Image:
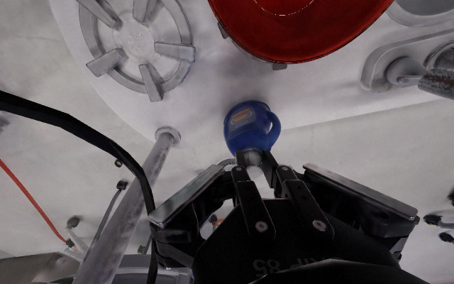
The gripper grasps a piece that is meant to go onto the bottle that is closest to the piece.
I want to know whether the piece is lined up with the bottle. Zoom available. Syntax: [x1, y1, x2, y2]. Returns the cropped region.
[210, 110, 310, 210]
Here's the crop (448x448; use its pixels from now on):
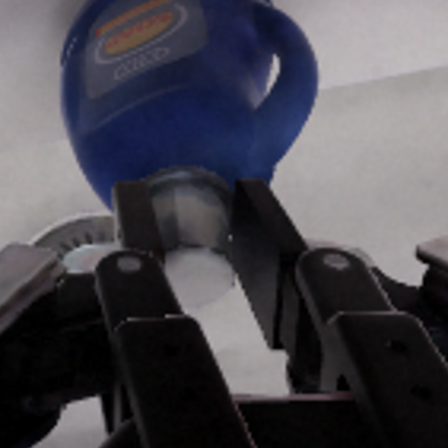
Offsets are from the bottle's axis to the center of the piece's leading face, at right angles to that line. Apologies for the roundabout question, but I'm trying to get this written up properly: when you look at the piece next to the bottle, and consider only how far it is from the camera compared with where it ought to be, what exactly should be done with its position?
Move it farther from the camera
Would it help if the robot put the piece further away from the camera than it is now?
Yes
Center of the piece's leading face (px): (181, 207)
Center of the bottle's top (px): (187, 200)
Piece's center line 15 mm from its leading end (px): (186, 250)
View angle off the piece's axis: 41°
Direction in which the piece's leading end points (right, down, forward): [0.04, -0.58, 0.82]
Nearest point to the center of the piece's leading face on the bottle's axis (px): (189, 212)
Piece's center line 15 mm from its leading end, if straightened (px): (188, 250)
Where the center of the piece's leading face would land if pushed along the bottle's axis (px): (179, 195)
